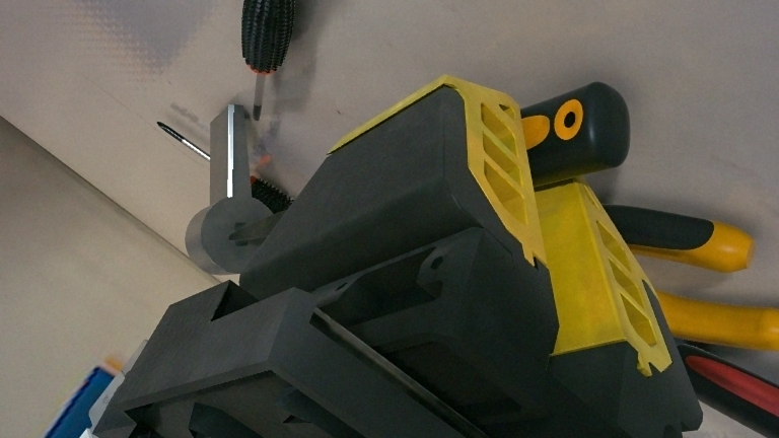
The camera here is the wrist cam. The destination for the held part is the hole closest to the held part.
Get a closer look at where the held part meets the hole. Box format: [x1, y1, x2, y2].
[190, 170, 300, 280]
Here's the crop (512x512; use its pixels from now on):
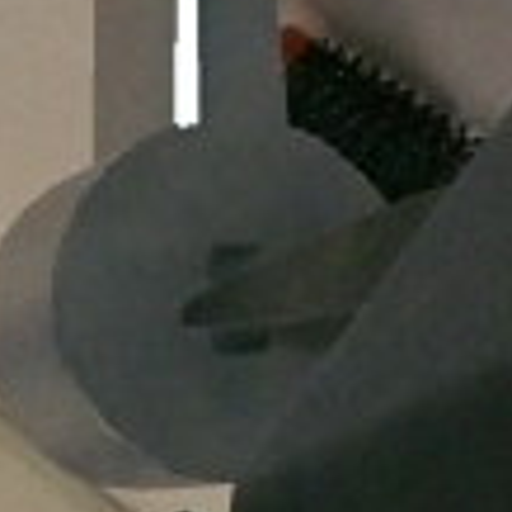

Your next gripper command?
Swing the held part's back end 15° left and 5° down in the image, pivoting on its leading end. Turn it 13° counterclockwise, as seen from its back end. Move the held part 4.4 mm right and 1.6 mm up in the image. Then guide it straight in.

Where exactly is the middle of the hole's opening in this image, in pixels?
(238, 298)

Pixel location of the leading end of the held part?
(186, 316)

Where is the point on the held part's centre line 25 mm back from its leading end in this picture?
(339, 270)

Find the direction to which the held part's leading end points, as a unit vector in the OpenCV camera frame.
[-0.64, 0.16, 0.75]

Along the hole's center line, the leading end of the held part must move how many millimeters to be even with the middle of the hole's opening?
Can't tell exactly from nearly end-on: roughly 0 to 23 mm. A look from the side would settle it.

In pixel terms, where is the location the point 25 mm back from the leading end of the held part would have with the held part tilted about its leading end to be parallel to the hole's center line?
(261, 296)

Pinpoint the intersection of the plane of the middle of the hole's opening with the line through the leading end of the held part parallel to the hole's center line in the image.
(185, 316)
